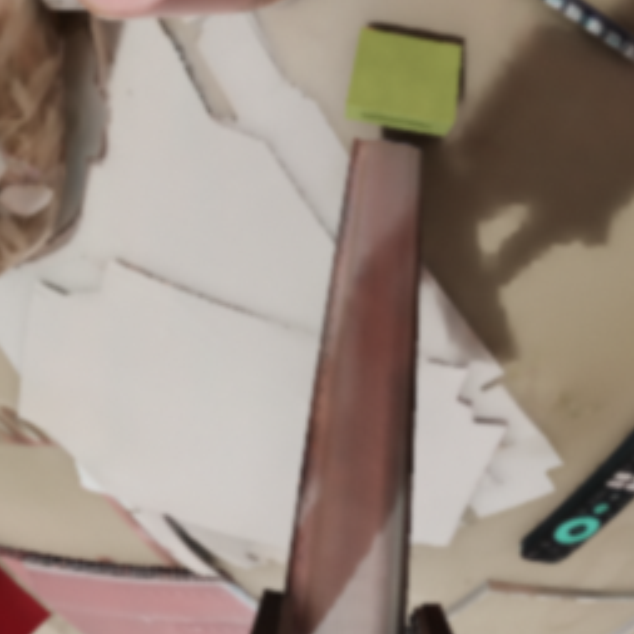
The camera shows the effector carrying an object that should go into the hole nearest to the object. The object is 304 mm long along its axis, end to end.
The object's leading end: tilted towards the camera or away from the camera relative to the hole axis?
Away
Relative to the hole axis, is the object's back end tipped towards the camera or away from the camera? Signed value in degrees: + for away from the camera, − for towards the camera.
-27
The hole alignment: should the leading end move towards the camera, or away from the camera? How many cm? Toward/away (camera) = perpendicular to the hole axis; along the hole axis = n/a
Unclear from this view: probably between 1.00 cm towards and 0.40 cm away. I'd look again from closer, or from another side.
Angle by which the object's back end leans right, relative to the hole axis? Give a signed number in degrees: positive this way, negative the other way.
2
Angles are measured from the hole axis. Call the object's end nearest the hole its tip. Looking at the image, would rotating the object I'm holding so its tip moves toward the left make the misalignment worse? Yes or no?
Yes
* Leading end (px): [388, 143]
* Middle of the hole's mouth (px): [398, 120]
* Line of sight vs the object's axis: 45°
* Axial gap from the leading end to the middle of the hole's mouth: 1.05 cm
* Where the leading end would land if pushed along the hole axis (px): [392, 121]
